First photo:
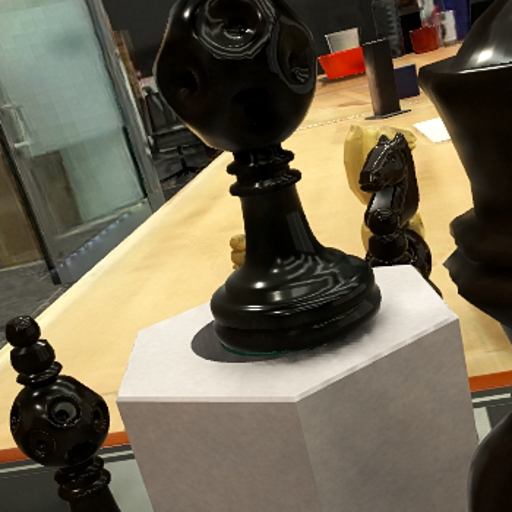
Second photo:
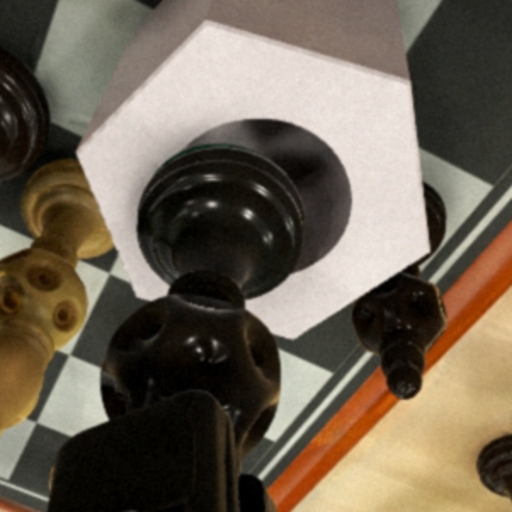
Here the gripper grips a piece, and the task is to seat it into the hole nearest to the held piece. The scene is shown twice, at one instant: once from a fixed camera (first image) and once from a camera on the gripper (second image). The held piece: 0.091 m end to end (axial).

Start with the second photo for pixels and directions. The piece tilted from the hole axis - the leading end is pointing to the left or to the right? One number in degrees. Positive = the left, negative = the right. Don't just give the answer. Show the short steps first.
Leading end at (221, 217)
30 mm back along its center line: (203, 316)
If it were straight, that would be at (202, 317)
The difference has a component of 0.9 px to the right
At about 6.09 px/mm, that's 0.9 / 6.09 = 0.1 mm
Its tail end leans asin(0.1 / 30) = 0° that way
So: 0
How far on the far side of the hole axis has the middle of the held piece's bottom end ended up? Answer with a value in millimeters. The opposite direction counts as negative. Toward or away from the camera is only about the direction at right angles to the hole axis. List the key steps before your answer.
The second photo: leading end at (221, 217), hole at (255, 204)
The first photo: leading end at (299, 320), hole at (279, 323)
Let g be the gap along the axis, d the offset away from the second photo's camera, and s the offset to the right in the second photo
s ≈ -6.1 mm
In the second photo it looks 3.2 mm out along the axis: 0.53 g + 0.85 d + 0.03 s = 3.2
In the first photo it looks -0.4 mm out along the axis: 0.94 g + 0.04 d + 0.32 s = -0.4
Solving: g = 1.5 mm, d = 3.0 mm
So: 3.0
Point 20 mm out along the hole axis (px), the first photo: (254, 224)
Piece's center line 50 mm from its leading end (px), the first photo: (230, 39)
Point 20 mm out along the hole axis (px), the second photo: (247, 266)
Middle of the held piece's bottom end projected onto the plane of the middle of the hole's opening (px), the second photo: (221, 212)
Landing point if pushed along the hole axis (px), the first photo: (301, 328)
